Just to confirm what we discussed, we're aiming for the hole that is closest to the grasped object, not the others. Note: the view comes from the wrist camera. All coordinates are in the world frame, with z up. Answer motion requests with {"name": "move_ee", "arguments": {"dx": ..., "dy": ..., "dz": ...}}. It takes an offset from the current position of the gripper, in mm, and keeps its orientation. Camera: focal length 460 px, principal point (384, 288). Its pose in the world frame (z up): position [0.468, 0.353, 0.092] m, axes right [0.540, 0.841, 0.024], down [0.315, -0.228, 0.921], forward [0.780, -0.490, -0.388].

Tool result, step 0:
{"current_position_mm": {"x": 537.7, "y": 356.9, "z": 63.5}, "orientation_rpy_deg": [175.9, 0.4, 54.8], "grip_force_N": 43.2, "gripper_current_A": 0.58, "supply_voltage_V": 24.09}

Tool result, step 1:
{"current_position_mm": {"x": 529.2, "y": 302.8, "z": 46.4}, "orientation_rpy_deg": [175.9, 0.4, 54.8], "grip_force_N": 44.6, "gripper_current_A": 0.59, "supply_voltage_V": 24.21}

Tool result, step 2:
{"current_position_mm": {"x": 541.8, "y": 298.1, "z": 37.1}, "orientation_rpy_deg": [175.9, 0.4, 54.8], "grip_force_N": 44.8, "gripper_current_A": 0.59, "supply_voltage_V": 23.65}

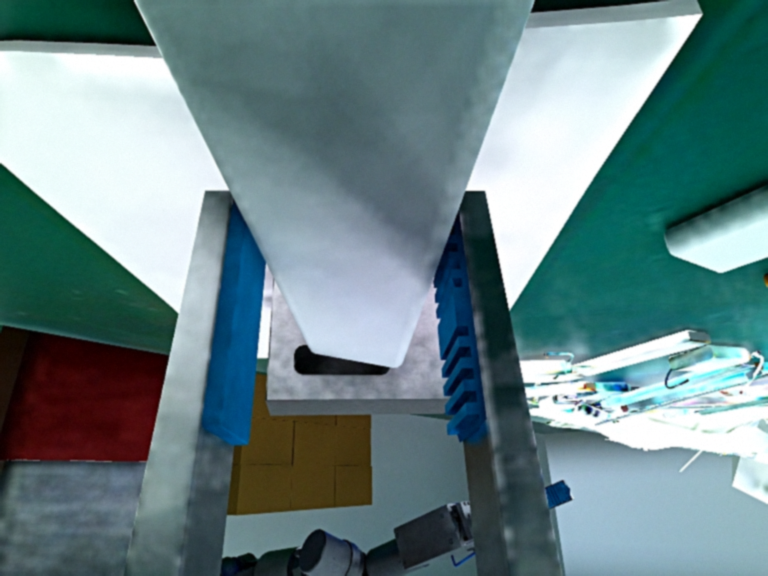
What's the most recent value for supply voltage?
23.65 V
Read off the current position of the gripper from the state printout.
{"x": 541.8, "y": 298.1, "z": 37.1}
